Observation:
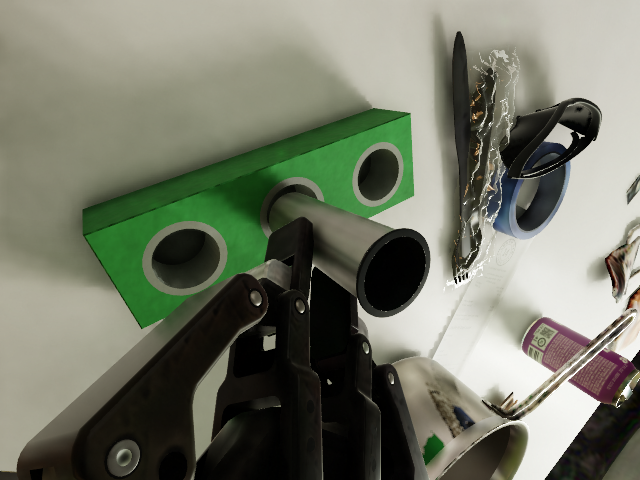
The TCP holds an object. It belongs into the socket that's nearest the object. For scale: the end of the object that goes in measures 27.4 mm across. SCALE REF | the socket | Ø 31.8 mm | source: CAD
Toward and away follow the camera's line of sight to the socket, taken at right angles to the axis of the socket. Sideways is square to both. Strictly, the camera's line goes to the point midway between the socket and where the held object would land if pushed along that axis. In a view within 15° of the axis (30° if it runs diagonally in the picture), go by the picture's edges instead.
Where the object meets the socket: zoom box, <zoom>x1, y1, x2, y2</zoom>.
<zoom>150, 110, 400, 360</zoom>
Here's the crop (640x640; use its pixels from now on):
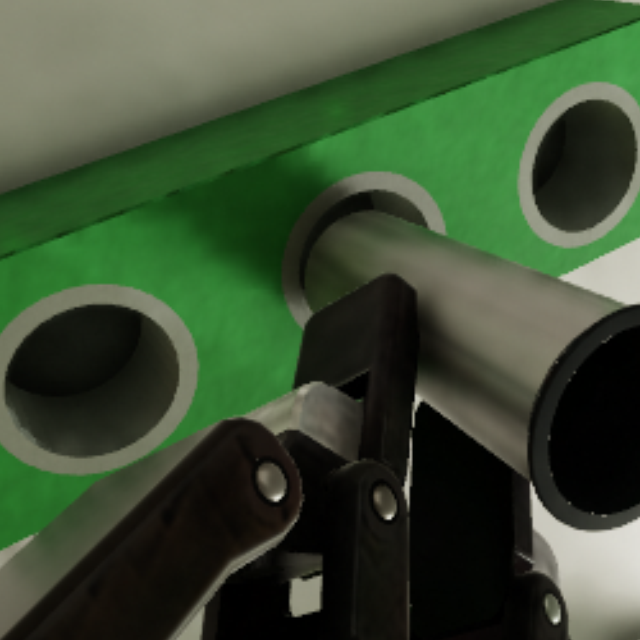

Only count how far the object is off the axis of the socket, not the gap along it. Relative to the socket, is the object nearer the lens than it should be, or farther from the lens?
Nearer

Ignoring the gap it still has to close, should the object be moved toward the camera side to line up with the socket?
No

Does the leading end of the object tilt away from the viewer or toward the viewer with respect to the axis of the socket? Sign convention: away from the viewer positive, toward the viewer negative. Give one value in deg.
4

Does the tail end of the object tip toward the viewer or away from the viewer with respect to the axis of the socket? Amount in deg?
toward, 4°

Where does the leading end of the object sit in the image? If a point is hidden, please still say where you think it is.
(363, 273)

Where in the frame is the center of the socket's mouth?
(368, 263)

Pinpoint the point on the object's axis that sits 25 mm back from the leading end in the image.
(422, 306)

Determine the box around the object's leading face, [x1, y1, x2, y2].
[303, 210, 419, 335]

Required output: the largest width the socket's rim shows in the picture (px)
149 px

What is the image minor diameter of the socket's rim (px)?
125 px

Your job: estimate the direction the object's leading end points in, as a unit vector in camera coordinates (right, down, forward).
[-0.50, -0.30, 0.81]

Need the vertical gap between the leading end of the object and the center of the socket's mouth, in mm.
4 mm

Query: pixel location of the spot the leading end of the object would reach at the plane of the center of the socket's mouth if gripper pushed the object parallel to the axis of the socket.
(354, 267)

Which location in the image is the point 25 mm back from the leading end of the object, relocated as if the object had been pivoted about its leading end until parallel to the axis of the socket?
(424, 316)
